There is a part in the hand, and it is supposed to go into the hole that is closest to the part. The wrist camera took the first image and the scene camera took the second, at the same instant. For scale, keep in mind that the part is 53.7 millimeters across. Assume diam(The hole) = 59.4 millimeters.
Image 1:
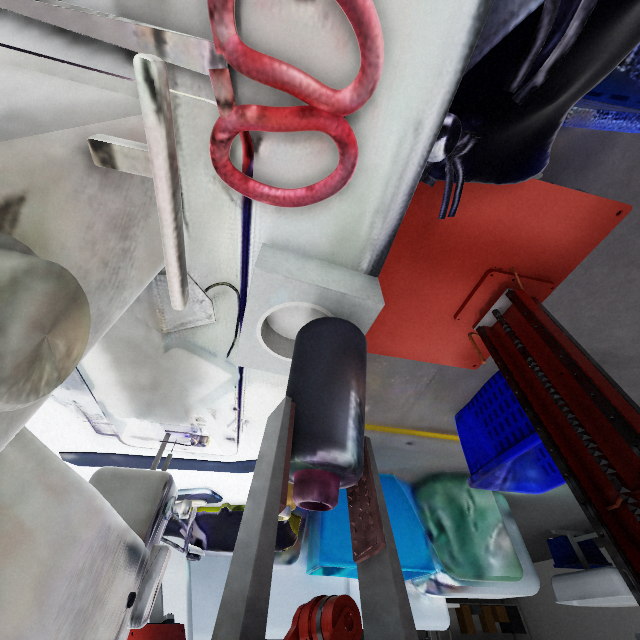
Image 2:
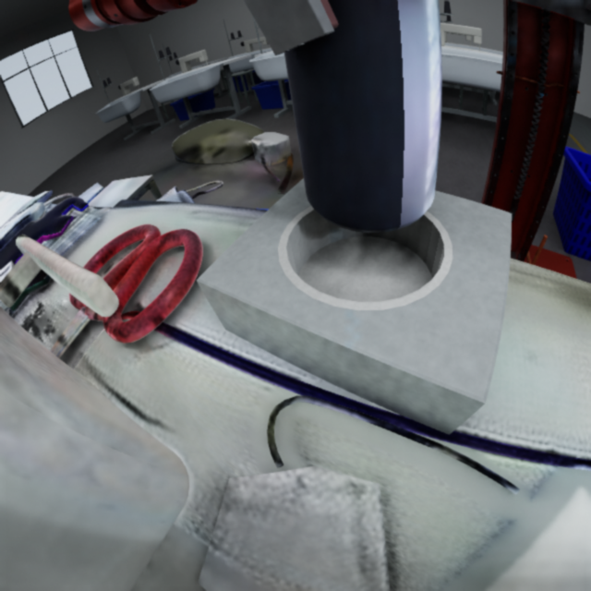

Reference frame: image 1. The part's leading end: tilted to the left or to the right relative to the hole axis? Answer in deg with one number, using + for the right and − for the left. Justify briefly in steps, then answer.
Leading end at (331, 341)
50 mm back along its center line: (325, 399)
If it were straight, that would be at (332, 399)
The difference has a component of 6.9 px to the left
At about 1.6 px/mm, that's 6.9 / 1.6 = 4.3 mm
Its tail end leans asin(4.3 / 50) = 5° that way, so its leading end points to the right
So: +5
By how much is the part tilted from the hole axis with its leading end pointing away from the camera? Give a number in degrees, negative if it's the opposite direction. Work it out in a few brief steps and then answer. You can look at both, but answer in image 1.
If it were straight, the part would be seen about 46° from end-on
It's seen about 47° from end-on
Its tail end leans 47 - 46 = 1° further from the camera, so its leading end points nearer to the camera
So: -1
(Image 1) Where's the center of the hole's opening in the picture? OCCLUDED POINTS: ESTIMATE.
(299, 335)
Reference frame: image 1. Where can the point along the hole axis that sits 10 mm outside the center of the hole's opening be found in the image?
(298, 344)
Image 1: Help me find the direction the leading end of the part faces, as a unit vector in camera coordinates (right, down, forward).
[0.10, -0.67, 0.74]
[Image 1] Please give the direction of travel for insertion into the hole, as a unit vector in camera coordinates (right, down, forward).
[0.01, -0.67, 0.74]
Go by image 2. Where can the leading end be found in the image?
(370, 192)
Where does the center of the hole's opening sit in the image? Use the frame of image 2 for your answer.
(365, 238)
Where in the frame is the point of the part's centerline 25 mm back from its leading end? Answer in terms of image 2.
(368, 140)
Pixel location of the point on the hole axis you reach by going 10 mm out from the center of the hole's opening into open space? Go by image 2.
(365, 217)
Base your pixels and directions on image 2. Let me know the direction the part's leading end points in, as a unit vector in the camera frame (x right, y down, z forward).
[0.18, 0.57, 0.80]
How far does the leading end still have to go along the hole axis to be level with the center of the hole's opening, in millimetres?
5.3 mm
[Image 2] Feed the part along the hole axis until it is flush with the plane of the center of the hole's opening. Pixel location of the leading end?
(370, 203)
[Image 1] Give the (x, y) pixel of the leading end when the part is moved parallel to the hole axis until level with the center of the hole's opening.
(331, 336)
